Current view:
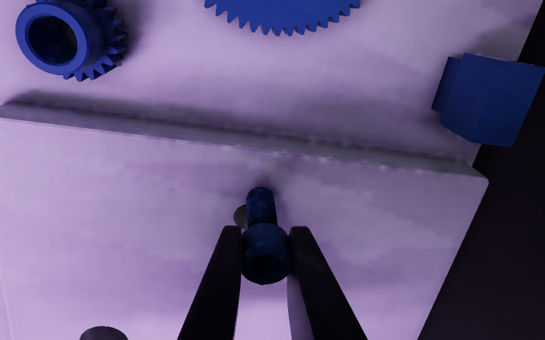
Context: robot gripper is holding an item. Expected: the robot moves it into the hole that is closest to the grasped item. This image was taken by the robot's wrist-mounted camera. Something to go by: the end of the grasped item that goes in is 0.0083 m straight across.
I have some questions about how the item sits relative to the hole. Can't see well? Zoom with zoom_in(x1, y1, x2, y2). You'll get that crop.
zoom_in(210, 110, 380, 280)
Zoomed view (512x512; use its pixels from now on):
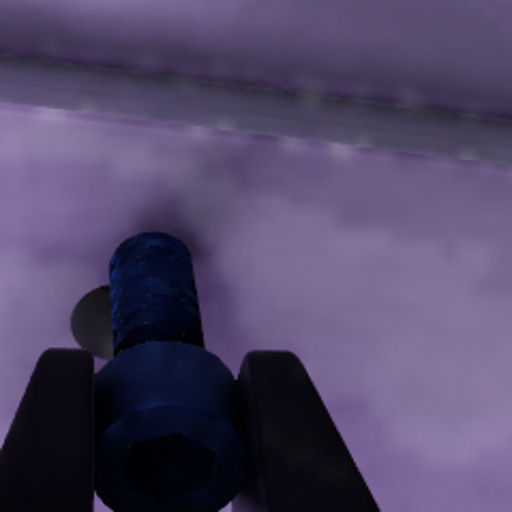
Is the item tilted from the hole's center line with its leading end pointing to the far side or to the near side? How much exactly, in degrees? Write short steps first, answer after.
Leading end at (150, 263)
20 mm back along its center line: (161, 396)
If it were straight, that would be at (164, 381)
The difference has a component of 14.8 px to the far side
At about 9.9 px/mm, that's 14.8 / 9.9 = 1.5 mm
Its rear end leans asin(1.5 / 20) = 4° that way, so its leading end points to the near side
Final answer: Near side, 4 degrees
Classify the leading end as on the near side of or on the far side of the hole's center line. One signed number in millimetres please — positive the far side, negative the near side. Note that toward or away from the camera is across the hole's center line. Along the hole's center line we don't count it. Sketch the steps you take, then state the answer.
Leading end at (150, 263), hole at (115, 323)
Gap along the axis ≈ 1.7 mm
Pushed straight in, it lands at (149, 255)
Its miss has a component of 64.3 px to the near side
Scale that way ≈ 8.45 px/mm
Offset = 64.3 / 8.45 = 7.6 mm
Final answer: -7.6
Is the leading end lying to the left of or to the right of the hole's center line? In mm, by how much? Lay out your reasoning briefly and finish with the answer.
Leading end at (150, 263), hole at (115, 323)
Gap along the axis ≈ 1.7 mm
Pushed straight in, it lands at (149, 255)
Its miss has a component of 39.2 px right
Scale that way ≈ 9.83 px/mm
Offset = 39.2 / 9.83 = 4.0 mm
Final answer: Right, 4.0 mm
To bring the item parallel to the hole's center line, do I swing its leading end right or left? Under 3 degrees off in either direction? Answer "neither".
neither
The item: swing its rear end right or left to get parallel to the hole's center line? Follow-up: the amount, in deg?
Right, 1 degree
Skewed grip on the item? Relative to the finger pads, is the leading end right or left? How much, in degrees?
0 degrees
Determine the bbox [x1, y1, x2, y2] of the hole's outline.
[71, 285, 159, 359]
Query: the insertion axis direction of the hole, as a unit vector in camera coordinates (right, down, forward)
[-0.09, -0.42, 0.90]
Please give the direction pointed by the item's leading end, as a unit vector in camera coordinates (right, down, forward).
[-0.08, -0.49, 0.87]
